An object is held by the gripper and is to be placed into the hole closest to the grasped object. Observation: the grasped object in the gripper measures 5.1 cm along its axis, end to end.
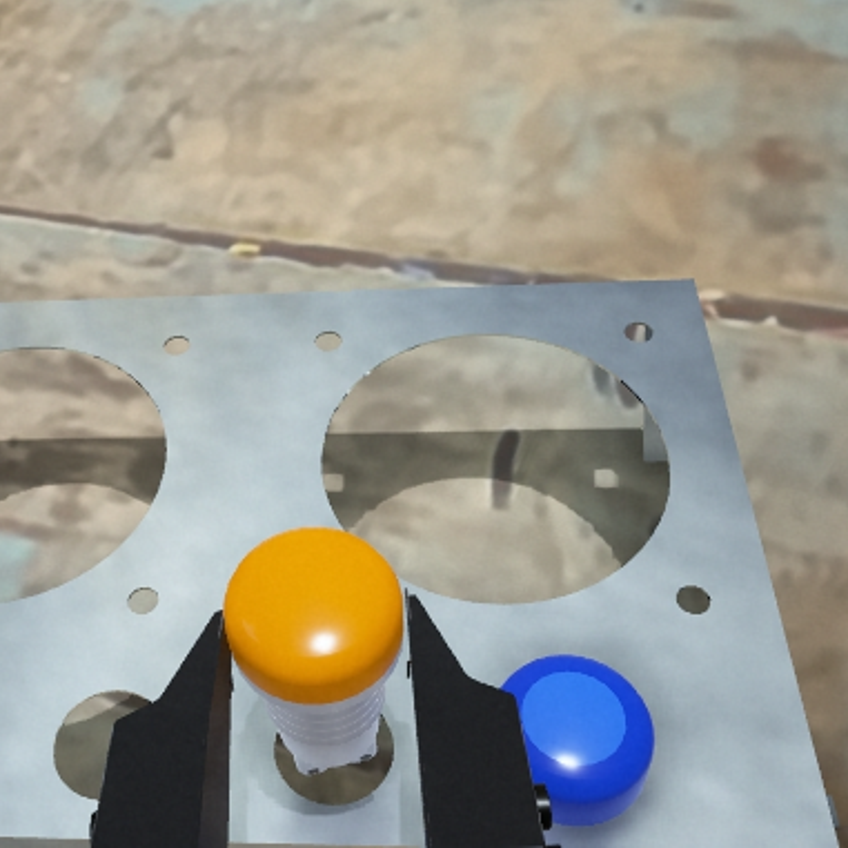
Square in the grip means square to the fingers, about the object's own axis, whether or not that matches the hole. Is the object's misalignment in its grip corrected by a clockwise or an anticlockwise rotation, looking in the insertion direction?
Clockwise
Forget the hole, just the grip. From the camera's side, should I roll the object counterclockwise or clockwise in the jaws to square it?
clockwise
